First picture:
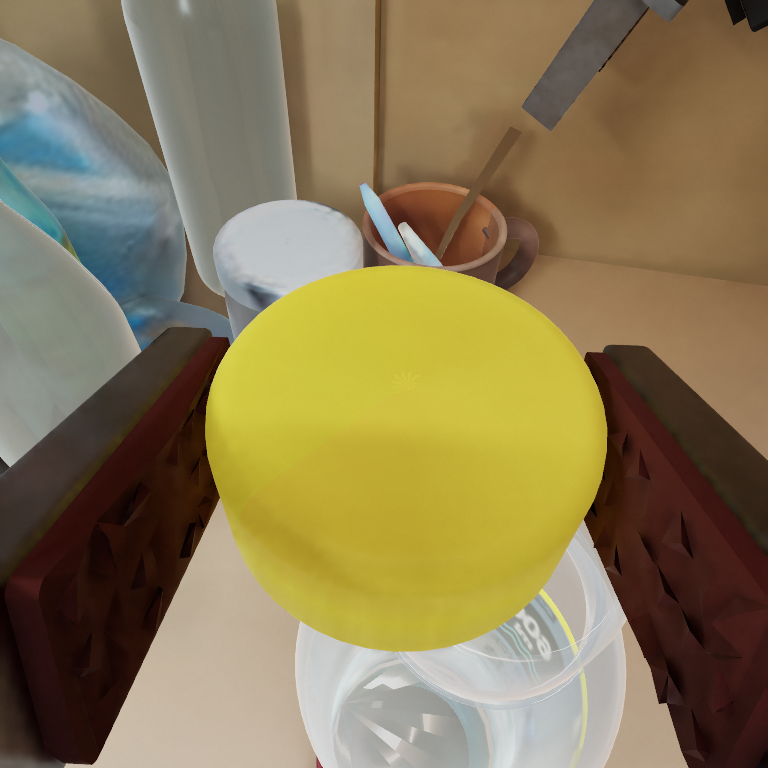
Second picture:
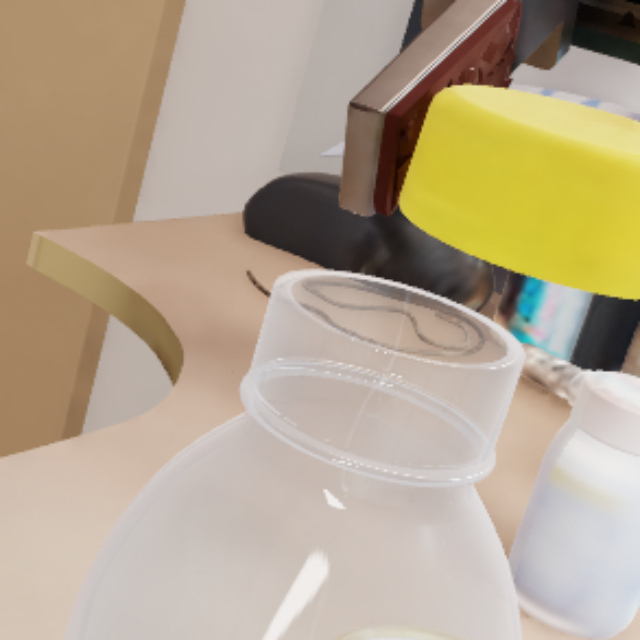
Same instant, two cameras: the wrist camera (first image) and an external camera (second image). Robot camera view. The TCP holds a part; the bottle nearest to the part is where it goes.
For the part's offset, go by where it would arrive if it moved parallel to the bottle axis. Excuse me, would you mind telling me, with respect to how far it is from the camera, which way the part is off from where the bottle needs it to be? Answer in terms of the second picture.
Too near the camera
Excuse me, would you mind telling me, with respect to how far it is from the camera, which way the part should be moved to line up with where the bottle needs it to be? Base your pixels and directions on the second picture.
Farther from the camera
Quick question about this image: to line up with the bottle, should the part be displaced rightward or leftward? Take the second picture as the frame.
It should be displaced leftward.
